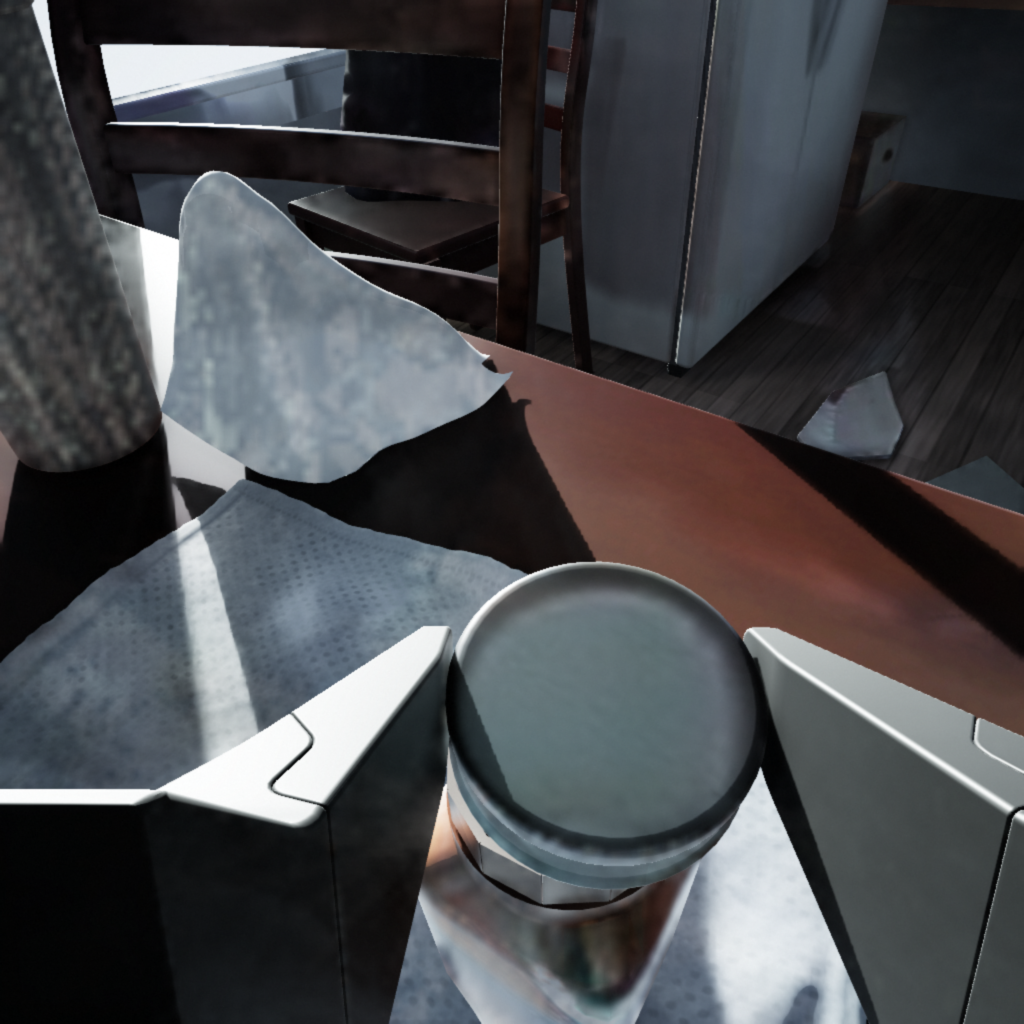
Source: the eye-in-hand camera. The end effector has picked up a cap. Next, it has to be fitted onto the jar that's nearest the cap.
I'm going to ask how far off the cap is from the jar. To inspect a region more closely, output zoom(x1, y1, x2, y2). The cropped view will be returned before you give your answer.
zoom(380, 450, 850, 920)
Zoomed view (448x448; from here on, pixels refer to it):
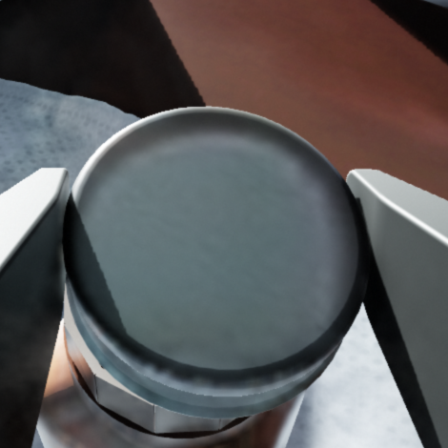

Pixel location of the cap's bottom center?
(206, 266)

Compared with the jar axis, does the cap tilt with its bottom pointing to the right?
No

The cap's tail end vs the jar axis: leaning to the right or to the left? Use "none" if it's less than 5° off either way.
none

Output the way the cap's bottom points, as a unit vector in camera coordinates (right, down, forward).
[0.00, 0.66, 0.75]

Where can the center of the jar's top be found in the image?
(177, 290)

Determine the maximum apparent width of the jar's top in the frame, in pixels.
232 px

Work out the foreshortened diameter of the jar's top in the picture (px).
207 px

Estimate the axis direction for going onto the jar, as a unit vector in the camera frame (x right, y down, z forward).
[0.03, 0.76, 0.65]

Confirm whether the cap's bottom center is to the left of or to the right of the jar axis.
Right

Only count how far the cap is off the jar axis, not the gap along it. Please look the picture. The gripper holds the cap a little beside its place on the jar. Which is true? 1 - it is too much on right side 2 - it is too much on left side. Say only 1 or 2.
1

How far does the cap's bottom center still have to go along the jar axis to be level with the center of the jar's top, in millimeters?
6.6 mm

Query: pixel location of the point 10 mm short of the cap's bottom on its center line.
(213, 235)

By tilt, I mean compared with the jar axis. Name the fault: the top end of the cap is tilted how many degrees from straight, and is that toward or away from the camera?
8 degrees toward the camera

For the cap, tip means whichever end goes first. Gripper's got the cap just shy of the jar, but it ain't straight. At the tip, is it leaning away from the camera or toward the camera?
Away
